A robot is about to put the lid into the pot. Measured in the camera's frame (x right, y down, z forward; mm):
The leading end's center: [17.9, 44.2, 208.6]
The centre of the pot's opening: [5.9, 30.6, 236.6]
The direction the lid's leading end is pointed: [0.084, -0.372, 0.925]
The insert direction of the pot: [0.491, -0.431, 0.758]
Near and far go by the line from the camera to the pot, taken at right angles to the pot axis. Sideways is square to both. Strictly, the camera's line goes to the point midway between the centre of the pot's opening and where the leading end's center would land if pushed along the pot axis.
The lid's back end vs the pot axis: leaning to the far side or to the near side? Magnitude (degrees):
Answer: 19° to the near side
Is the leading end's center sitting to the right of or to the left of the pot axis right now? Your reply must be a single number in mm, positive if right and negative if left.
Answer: 22
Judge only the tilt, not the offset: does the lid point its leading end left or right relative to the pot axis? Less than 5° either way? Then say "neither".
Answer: left
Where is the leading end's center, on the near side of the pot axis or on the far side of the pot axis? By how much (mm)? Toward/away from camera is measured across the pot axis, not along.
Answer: 14 mm to the near side
